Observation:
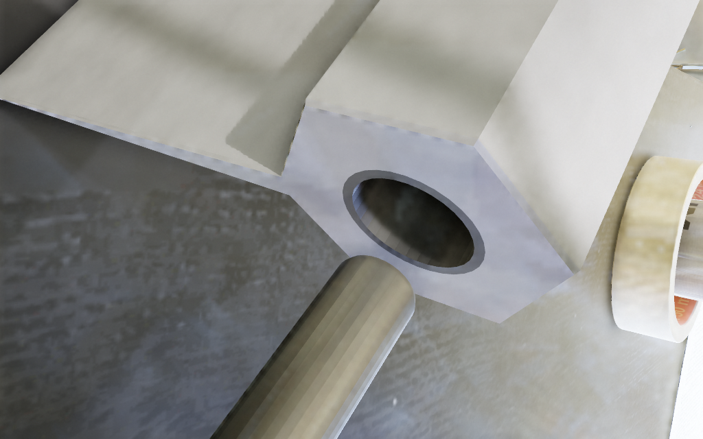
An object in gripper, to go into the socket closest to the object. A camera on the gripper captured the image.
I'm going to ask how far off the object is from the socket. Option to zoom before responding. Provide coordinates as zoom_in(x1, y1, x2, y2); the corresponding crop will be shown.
zoom_in(200, 39, 600, 439)
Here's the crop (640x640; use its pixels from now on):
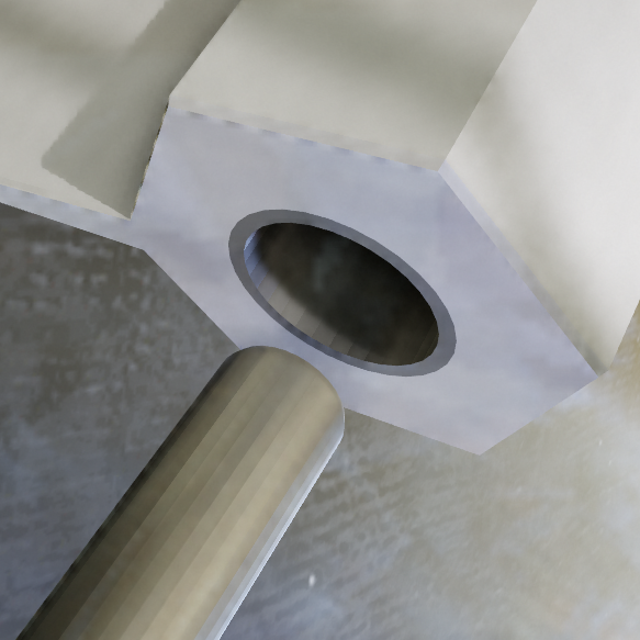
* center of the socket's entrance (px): (338, 297)
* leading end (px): (287, 392)
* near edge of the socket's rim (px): (367, 248)
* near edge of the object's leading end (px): (310, 355)
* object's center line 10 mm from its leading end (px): (207, 510)
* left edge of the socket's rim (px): (245, 242)
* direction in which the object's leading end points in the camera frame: [0.47, -0.61, 0.64]
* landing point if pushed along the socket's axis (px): (327, 325)
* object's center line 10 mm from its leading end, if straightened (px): (206, 529)
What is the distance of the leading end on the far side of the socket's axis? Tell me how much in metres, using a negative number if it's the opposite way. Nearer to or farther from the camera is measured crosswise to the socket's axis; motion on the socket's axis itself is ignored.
0.0039
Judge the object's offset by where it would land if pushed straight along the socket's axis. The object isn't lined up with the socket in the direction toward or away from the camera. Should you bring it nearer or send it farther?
Nearer
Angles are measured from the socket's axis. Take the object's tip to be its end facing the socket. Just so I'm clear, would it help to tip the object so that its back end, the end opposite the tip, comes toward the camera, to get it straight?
No
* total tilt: 13.6°
